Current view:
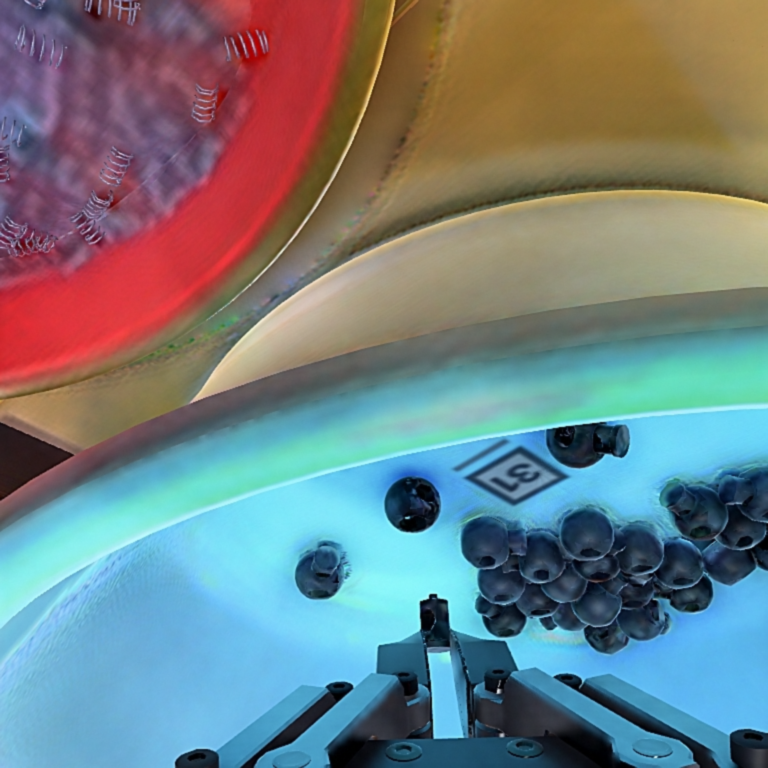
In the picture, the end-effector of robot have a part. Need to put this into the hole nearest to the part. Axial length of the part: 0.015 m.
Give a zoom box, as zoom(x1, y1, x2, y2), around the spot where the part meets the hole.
zoom(290, 460, 510, 680)
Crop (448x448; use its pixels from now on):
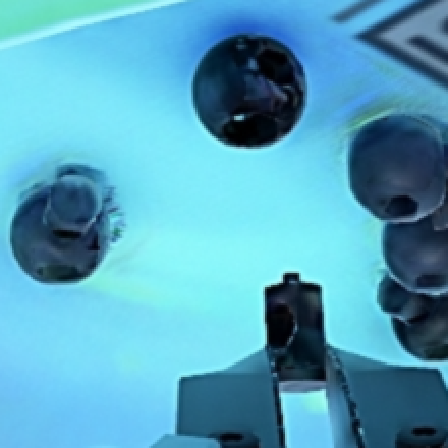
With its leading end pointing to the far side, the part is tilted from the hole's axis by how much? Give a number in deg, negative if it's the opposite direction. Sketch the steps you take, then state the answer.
If it were straight, the part would be seen about 64° from end-on
It's seen about 76° from end-on
Its rear end leans 76 - 64 = 12° to the far side, so its leading end points to the near side
=> -12
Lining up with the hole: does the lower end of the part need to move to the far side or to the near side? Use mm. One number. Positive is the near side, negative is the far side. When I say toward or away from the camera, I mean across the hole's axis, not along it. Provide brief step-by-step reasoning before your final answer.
Leading end at (291, 274), hole at (251, 129)
Gap along the axis ≈ 25.9 mm
Pushed straight in, it lands at (280, 115)
Its miss has a component of 12.7 px to the near side
Scale that way ≈ 3.43 px/mm
Offset = 12.7 / 3.43 = 3.7 mm
=> -3.7
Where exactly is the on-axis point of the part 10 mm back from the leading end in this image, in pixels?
(296, 346)
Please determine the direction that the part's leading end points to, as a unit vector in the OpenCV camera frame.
[-0.03, -0.87, 0.49]
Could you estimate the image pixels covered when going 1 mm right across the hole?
6.5
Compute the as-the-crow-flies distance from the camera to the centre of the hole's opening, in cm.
24.9 cm
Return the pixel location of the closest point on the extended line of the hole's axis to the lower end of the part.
(260, 287)
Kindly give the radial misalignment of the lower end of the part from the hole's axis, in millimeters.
5.9
